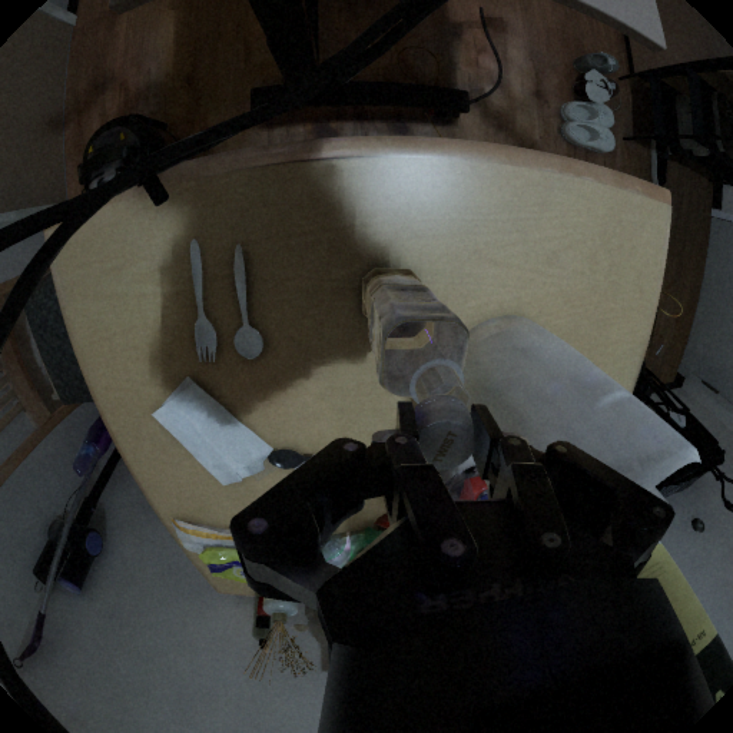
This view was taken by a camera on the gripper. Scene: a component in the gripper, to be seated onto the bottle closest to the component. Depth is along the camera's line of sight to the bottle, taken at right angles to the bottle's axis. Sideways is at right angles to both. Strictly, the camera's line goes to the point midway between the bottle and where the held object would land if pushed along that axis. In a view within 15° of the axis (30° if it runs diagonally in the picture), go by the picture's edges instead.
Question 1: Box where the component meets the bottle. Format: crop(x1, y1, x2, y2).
crop(350, 350, 500, 500)
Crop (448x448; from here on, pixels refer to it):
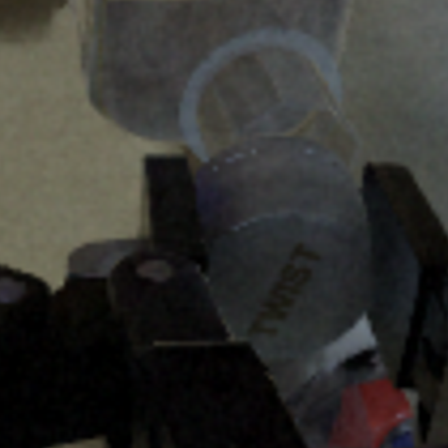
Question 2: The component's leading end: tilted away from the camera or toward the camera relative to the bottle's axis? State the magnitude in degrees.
6° away
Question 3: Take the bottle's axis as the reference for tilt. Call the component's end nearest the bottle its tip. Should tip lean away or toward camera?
toward
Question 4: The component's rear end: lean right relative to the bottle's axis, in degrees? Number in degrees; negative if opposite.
-6
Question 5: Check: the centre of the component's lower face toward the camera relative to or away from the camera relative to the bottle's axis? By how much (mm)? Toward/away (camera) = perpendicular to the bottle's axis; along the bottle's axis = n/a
3.1 mm away
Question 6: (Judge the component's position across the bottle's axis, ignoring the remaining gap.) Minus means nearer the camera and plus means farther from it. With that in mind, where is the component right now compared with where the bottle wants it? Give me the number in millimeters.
+3.1 mm
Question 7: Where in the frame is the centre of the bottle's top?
(291,164)
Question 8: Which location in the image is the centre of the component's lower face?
(269,215)
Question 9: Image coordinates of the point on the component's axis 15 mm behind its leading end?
(280,268)
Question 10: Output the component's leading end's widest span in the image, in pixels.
185
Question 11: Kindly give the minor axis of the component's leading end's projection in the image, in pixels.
149
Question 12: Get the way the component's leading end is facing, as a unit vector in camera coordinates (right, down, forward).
[0.07, -0.42, 0.91]
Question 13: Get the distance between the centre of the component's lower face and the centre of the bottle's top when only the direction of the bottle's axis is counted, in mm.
6.4
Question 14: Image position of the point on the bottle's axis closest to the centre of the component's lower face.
(301,185)
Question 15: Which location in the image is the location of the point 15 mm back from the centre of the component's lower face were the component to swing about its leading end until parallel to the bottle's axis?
(293,271)
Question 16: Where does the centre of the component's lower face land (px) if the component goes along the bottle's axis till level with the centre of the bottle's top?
(260,194)
